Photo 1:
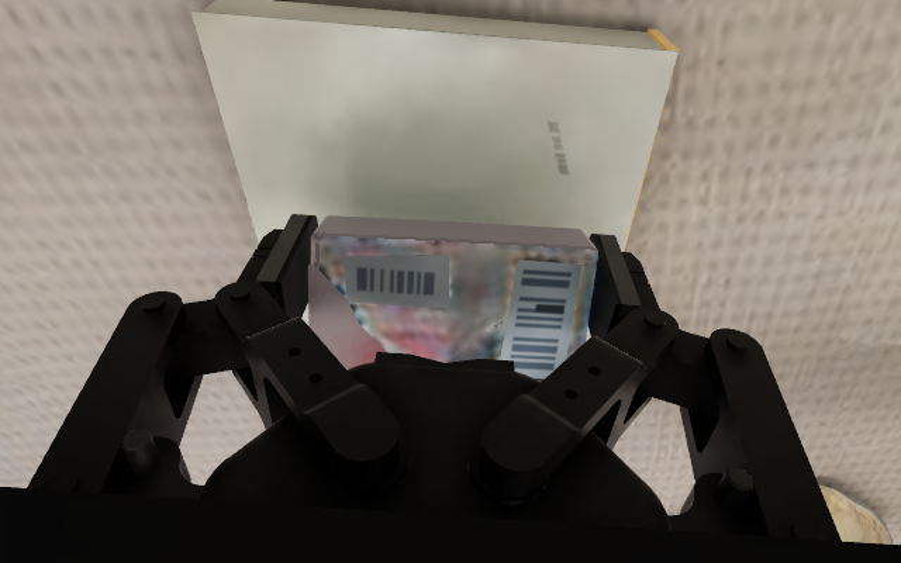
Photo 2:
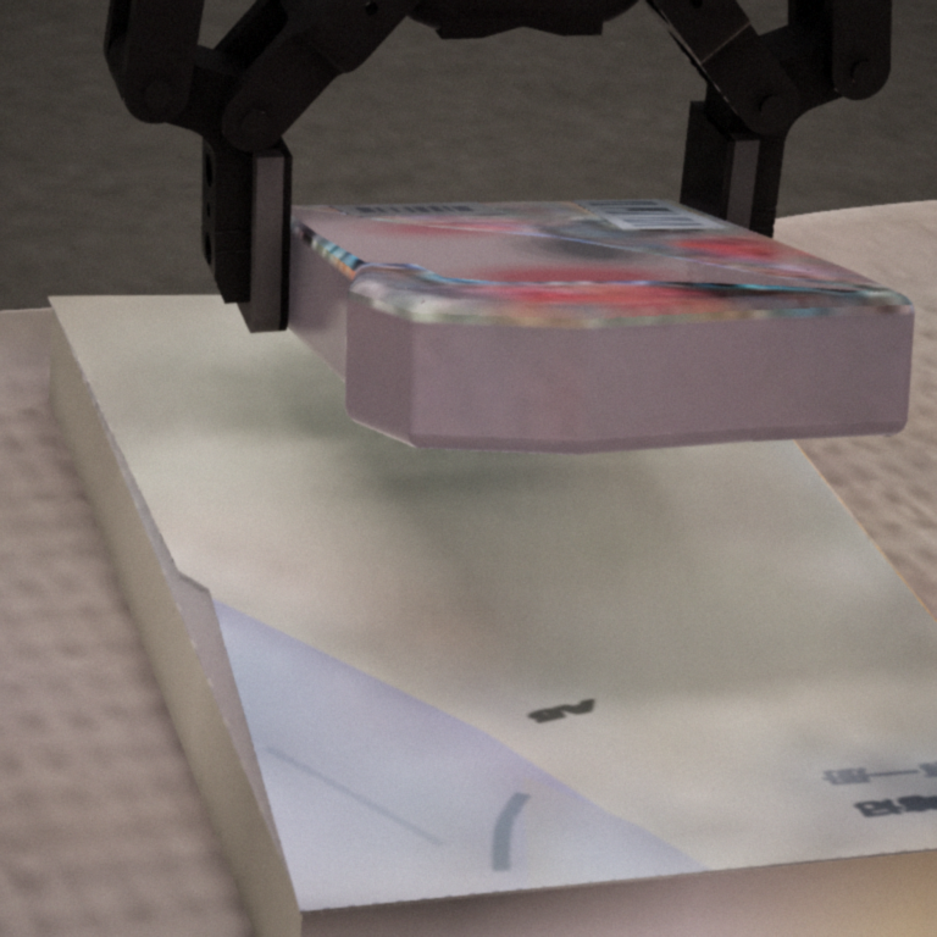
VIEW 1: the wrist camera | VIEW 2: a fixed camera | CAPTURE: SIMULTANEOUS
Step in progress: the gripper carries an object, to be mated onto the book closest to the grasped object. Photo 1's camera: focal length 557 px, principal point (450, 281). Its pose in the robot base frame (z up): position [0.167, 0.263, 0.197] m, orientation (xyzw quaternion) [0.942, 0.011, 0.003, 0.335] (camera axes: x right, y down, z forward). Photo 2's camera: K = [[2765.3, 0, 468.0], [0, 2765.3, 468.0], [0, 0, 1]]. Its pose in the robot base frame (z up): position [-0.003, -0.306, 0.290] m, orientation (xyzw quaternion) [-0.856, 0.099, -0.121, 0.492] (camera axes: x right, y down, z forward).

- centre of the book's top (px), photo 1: (438, 295)
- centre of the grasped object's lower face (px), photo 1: (435, 381)
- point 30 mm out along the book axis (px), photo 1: (436, 349)
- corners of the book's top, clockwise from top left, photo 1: (192, 14), (687, 26), (571, 450), (300, 446)
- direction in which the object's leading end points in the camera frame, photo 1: [-0.01, -0.38, 0.92]
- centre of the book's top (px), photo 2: (514, 530)
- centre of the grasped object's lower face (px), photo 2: (553, 379)
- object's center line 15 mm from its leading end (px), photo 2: (556, 297)
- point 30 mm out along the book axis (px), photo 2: (533, 391)
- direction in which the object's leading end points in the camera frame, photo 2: [-0.02, 0.97, 0.23]
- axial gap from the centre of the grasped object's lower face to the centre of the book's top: 37 mm
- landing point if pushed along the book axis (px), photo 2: (529, 555)
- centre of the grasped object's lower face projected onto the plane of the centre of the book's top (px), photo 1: (437, 312)

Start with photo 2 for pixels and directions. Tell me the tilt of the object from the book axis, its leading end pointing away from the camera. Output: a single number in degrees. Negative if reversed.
-16

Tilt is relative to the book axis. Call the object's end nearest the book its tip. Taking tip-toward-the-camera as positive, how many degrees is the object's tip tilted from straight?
16 degrees

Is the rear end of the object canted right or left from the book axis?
left

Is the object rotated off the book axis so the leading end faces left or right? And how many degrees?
6° right

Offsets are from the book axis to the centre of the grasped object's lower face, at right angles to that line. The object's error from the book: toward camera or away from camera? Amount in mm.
Toward camera, 8 mm.

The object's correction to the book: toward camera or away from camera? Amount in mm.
Away from camera, 8 mm.
